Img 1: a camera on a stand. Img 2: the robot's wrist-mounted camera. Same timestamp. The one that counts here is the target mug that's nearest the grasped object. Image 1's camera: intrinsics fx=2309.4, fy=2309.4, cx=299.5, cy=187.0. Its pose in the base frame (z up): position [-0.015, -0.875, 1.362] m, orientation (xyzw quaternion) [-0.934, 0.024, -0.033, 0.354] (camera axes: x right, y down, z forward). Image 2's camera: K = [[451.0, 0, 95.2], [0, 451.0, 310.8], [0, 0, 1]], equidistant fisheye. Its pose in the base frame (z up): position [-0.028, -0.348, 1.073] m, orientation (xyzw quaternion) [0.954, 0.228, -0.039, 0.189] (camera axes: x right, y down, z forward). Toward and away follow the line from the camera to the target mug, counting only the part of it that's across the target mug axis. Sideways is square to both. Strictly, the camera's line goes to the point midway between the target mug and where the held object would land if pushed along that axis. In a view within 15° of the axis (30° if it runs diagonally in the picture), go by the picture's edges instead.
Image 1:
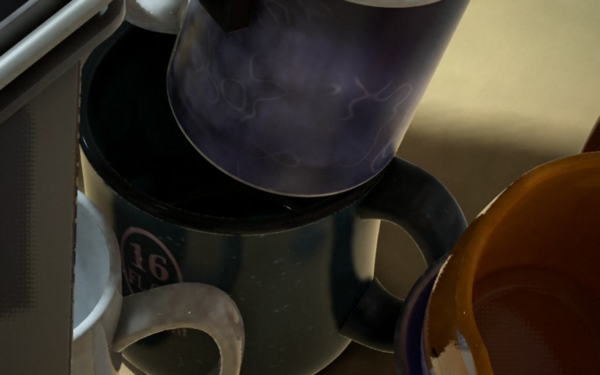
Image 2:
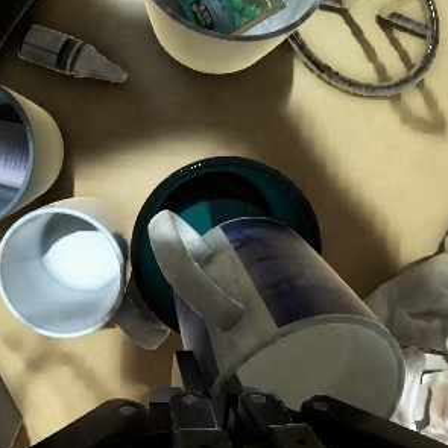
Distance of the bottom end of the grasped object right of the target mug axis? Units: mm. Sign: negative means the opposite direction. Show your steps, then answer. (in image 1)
Leading end at (286, 97), target mug at (240, 102)
Gap along the axis ≈ 10.2 mm
Pushed straight in, it lands at (284, 120)
Its miss has a component of 44.9 px right
Scale that way ≈ 3.24 px/mm
Offset = 44.9 / 3.24 = 13.9 mm
Answer: 13.9

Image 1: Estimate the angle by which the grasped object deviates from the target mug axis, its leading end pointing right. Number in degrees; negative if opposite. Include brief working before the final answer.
Leading end at (286, 97)
30 mm back along its center line: (309, 35)
If it were straight, that would be at (290, 26)
The difference has a component of 19.8 px right
At about 3.39 px/mm, that's 19.8 / 3.39 = 5.8 mm
Its rear end leans asin(5.8 / 30) = 11° that way, so its leading end points left
Answer: -11

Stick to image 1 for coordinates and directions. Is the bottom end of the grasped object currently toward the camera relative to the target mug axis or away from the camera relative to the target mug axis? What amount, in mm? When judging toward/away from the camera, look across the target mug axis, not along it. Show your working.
Image 1: leading end at (286, 97), target mug at (240, 102)
Image 2: leading end at (246, 287), target mug at (229, 256)
Let g be the gap along the axis, d the offset away from image 1's camera, and s the offset to the right in image 1
s ≈ 13.9 mm
In image 1 it looks 2.1 mm out along the axis: 0.69 g + 0.72 d - 0.01 s = 2.1
In image 2 it looks 0.4 mm across the axis (right is positive): 0.89 d + 0.46 s = 0.4
Solving: g = 10.3 mm, d = -6.7 mm
Answer: 6.7 mm toward

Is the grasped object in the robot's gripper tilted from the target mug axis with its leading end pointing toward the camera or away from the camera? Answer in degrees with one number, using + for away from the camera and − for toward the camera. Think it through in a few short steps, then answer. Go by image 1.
If it were straight, the grasped object would be seen about 44° from end-on
It's seen about 40° from end-on
Its rear end leans 44 - 40 = 4° toward the camera, so its leading end points away from the camera
Answer: 4
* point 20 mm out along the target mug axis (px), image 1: (242, 56)
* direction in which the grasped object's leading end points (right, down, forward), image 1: [-0.24, 0.57, 0.78]
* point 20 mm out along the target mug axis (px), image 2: (234, 266)
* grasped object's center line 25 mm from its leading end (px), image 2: (259, 312)
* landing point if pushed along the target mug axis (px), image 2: (243, 281)

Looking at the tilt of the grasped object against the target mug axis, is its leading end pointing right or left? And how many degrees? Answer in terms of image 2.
1° left
